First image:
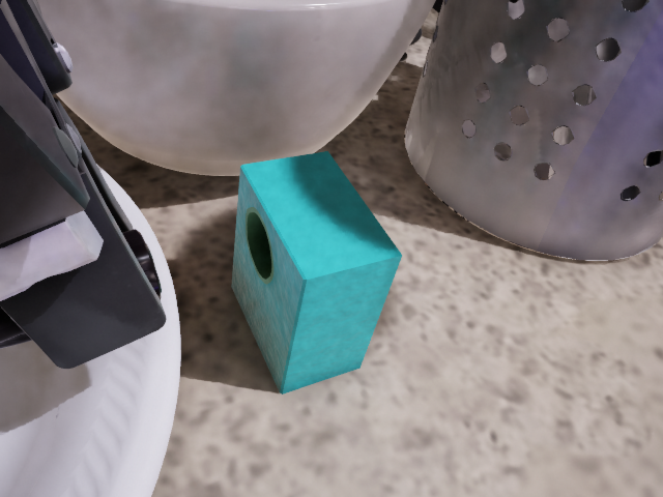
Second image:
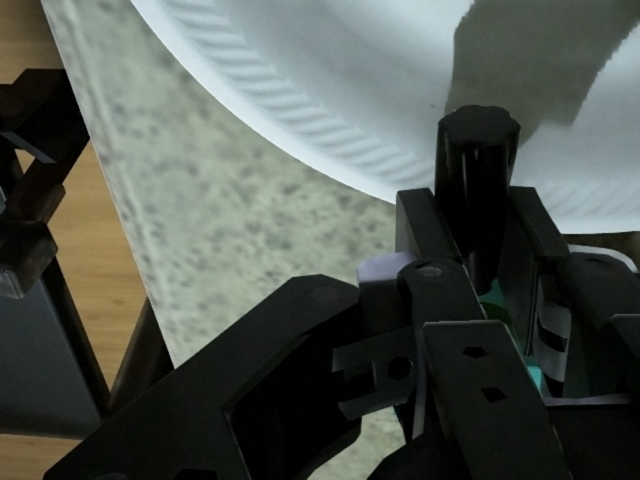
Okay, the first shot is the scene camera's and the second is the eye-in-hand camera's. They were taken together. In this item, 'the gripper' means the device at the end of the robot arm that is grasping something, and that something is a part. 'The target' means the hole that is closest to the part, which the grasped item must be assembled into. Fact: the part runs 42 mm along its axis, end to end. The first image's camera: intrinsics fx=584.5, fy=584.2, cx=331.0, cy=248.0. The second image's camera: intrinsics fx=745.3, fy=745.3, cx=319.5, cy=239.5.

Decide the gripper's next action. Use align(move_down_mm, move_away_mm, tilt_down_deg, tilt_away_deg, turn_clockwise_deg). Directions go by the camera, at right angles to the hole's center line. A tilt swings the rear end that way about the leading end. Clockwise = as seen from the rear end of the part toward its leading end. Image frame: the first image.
align(0.8, 13.6, -3, -4, 0)
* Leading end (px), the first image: [153, 265]
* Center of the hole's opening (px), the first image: [258, 245]
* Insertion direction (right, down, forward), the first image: [0.89, -0.21, 0.41]
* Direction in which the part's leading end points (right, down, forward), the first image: [0.90, -0.26, 0.35]
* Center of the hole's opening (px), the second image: [485, 325]
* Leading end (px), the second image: [461, 279]
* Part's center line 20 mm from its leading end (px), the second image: [467, 209]
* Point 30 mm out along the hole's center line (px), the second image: [496, 243]
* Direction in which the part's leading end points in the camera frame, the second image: [0.05, 0.79, 0.61]
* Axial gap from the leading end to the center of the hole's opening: 28 mm
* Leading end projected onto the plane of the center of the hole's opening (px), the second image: [454, 354]
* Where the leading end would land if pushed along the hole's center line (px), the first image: [275, 238]

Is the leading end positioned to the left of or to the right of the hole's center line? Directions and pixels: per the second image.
Left
